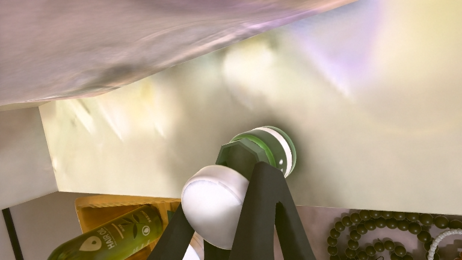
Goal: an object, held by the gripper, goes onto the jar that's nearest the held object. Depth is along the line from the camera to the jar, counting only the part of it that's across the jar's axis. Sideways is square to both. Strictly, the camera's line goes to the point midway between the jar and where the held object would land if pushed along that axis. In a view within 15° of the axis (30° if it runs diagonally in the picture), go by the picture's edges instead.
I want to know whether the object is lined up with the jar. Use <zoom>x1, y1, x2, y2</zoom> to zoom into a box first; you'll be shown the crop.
<zoom>160, 80, 340, 260</zoom>
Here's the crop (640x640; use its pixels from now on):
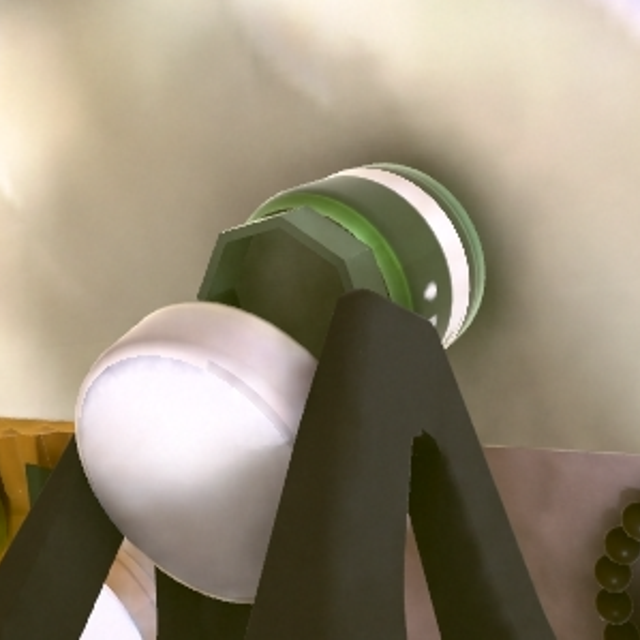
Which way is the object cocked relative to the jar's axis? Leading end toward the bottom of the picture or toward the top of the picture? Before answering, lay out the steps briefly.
Leading end at (237, 430)
10 mm back along its center line: (187, 481)
If it were straight, that would be at (177, 465)
The difference has a component of 17.9 px toward the bottom of the picture
At about 9.91 px/mm, that's 17.9 / 9.91 = 1.8 mm
Its back end leans asin(1.8 / 10) = 10° that way, so its leading end points toward the top of the picture
So: Up
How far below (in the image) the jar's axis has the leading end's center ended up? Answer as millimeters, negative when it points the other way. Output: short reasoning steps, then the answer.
Leading end at (237, 430), jar at (279, 318)
Gap along the axis ≈ 16.9 mm
Pushed straight on, it lands at (322, 379)
Its miss has a component of 73.9 px toward the bottom of the picture
Scale that way ≈ 8.2 px/mm
Offset = 73.9 / 8.2 = 9.0 mm
So: 9.0
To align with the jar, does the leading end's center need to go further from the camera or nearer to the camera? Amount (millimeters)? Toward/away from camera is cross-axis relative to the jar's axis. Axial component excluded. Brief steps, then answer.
Leading end at (237, 430), jar at (279, 318)
Gap along the axis ≈ 16.9 mm
Pushed straight on, it lands at (322, 379)
Its miss has a component of 9.5 px nearer to the camera
Scale that way ≈ 6.17 px/mm
Offset = 9.5 / 6.17 = 1.5 mm
So: 1.5 mm further
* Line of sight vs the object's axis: 47°
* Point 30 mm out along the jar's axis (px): (108, 402)
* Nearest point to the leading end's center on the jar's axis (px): (191, 362)
